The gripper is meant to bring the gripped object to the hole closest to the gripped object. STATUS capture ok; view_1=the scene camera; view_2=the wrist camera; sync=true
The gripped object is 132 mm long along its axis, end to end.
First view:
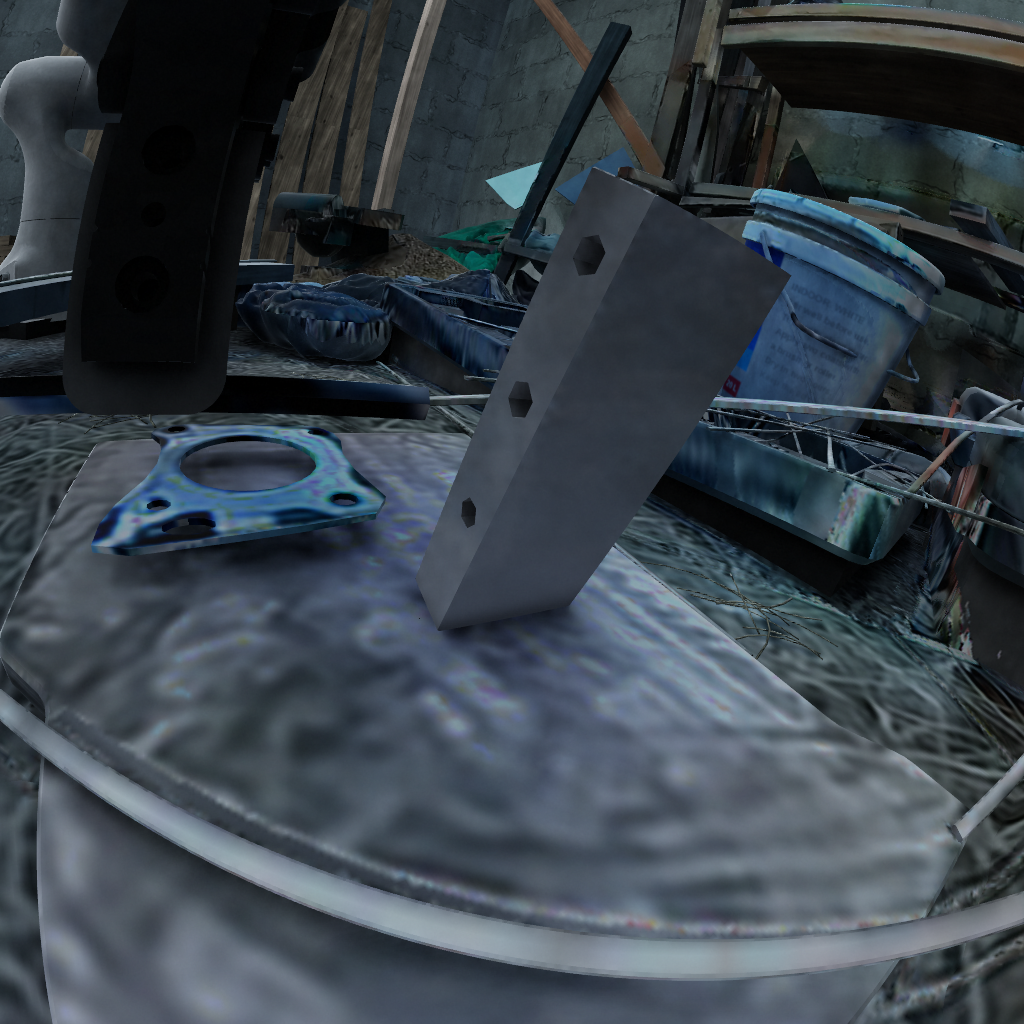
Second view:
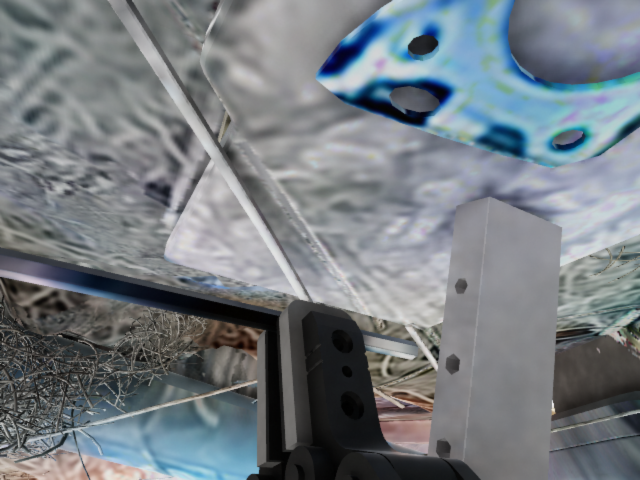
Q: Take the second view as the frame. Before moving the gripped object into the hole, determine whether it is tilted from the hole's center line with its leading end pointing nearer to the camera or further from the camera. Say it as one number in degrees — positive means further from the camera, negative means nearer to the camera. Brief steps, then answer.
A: If it were straight, the gripped object would be seen about 51° from end-on
It's seen about 48° from end-on
Its back end leans 51 - 48 = 3° nearer to the camera, so its leading end points further from the camera
Answer: 3

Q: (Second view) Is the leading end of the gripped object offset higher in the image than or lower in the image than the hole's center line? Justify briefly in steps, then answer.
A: Leading end at (412, 350), hole at (452, 364)
Gap along the axis ≈ 18.0 mm
Pushed straight in, it lands at (452, 358)
Its miss has a component of 5.2 px toward the top of the picture
Scale that way ≈ 2.91 px/mm
Offset = 5.2 / 2.91 = 1.8 mm
Answer: Higher

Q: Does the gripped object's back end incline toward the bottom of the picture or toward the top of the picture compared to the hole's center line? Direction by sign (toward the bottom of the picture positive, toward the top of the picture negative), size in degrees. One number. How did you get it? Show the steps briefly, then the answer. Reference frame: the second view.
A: Leading end at (412, 350)
50 mm back along its center line: (280, 322)
If it were straight, that would be at (276, 323)
The difference has a component of 1.7 px toward the top of the picture
At about 3.57 px/mm, that's 1.7 / 3.57 = 0.5 mm
Its back end leans asin(0.5 / 50) = 1° that way, so its leading end points toward the bottom of the picture
Answer: -1
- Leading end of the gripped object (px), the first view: (423, 403)
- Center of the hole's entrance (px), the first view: (520, 400)
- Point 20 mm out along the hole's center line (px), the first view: (414, 392)
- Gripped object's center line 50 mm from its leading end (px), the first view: (97, 393)
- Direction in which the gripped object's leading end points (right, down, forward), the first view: [0.85, -0.02, 0.53]
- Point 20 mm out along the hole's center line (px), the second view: (407, 355)
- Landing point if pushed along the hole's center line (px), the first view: (516, 408)
